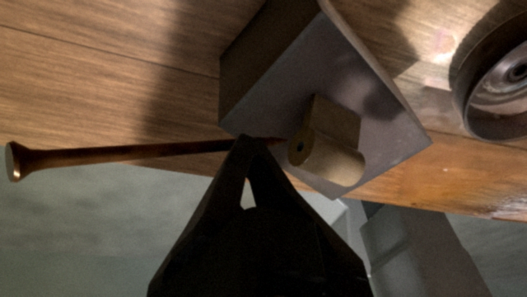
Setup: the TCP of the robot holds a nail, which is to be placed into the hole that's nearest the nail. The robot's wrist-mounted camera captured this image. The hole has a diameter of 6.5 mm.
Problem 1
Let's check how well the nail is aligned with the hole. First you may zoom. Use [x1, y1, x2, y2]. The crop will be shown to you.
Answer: [240, 100, 340, 200]
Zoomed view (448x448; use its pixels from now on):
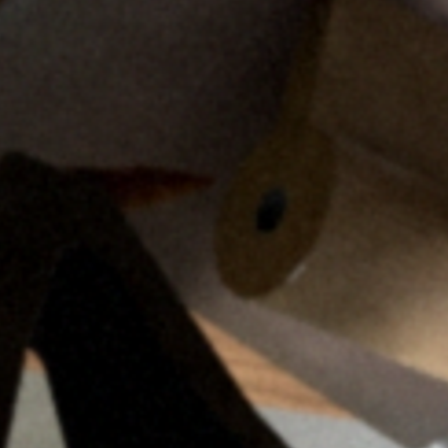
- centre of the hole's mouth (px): (271, 210)
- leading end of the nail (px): (210, 181)
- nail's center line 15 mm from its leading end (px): (136, 187)
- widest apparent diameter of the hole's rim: 48 px
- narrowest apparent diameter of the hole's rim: 26 px
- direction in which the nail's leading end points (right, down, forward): [0.67, -0.07, 0.74]
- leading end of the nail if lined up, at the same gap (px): (200, 179)
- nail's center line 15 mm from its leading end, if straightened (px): (117, 140)
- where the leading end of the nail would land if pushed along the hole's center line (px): (280, 212)

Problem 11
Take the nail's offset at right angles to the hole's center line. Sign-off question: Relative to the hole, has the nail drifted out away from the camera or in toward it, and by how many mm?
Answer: In toward the camera, 2.4 mm

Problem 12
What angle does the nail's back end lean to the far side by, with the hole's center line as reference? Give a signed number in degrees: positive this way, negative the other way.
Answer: -25

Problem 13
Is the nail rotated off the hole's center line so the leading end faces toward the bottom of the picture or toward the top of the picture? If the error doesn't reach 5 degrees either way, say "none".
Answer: up
